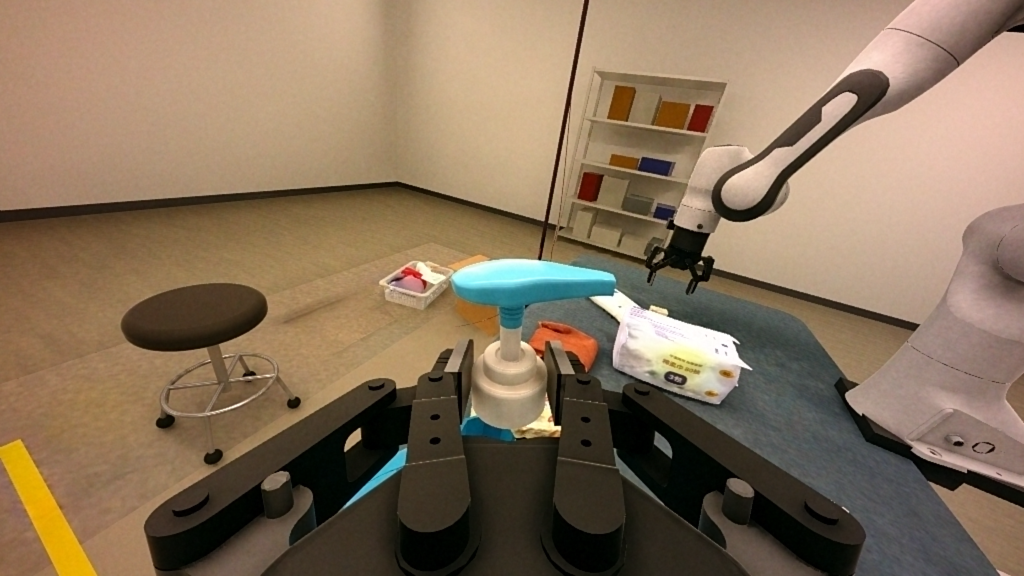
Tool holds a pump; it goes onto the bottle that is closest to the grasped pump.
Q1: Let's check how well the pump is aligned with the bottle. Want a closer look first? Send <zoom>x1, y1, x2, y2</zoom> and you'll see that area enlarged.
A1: <zoom>330, 200, 620, 490</zoom>
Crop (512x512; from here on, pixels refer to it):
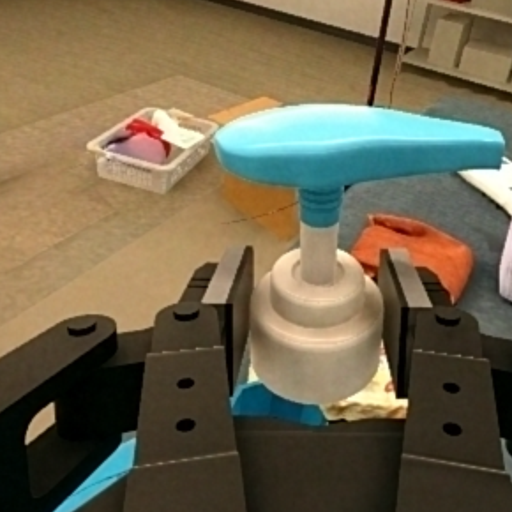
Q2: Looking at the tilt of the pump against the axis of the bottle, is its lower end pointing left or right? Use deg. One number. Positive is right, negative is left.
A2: 7
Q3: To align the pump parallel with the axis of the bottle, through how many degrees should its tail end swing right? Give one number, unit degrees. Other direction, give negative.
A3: 7
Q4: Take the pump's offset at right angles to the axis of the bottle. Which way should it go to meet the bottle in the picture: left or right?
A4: Left
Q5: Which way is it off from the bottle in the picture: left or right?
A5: Right
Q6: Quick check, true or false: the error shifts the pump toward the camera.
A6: False
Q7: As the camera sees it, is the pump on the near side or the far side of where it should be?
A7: the far side
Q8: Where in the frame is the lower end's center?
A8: (315, 350)
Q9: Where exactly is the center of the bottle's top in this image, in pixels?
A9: (274, 417)
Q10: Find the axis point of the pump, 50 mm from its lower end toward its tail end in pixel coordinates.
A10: (320, 191)
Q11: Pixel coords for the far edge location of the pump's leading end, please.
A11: (322, 307)
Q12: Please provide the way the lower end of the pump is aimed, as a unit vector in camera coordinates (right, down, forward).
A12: [-0.03, 0.90, 0.43]
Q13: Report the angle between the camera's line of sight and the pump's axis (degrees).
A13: 45 degrees
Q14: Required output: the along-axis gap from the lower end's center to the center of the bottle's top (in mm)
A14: 23.0 mm
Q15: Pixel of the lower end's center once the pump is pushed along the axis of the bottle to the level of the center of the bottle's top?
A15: (303, 408)
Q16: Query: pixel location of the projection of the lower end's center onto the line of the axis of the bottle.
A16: (285, 359)
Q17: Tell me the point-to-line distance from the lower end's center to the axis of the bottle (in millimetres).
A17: 9.2 mm
